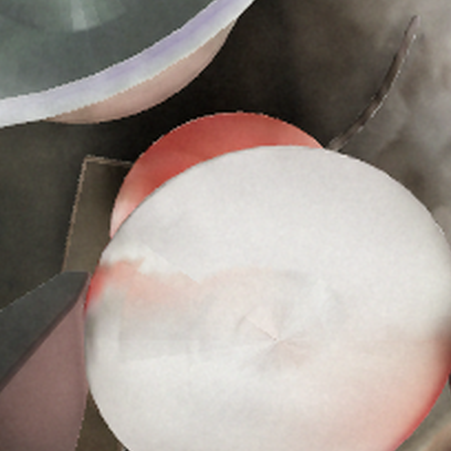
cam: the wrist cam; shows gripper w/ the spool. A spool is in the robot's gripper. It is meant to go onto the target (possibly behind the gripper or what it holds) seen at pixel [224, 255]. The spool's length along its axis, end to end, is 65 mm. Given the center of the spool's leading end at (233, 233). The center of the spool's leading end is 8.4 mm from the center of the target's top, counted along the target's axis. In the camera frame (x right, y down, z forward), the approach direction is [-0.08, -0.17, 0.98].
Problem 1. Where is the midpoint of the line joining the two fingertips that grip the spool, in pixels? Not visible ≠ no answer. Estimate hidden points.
(257, 305)
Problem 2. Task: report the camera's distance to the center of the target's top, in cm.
17.3 cm
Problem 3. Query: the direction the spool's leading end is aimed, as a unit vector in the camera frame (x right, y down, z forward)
[-0.06, -0.26, 0.96]
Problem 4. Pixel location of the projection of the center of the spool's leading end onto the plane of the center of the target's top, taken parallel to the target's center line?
(229, 227)
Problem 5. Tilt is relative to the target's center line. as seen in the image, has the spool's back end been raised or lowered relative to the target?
it's been lowered.
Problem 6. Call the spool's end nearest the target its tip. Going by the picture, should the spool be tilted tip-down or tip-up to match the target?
tip-down
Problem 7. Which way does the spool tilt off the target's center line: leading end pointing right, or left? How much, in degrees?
1 degree right
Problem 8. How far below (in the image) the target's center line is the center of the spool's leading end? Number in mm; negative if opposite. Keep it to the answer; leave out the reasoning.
-7
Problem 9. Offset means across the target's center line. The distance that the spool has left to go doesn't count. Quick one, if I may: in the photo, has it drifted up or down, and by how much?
Up, 7 mm
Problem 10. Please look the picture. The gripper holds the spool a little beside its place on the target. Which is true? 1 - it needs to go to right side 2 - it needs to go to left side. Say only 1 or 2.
2
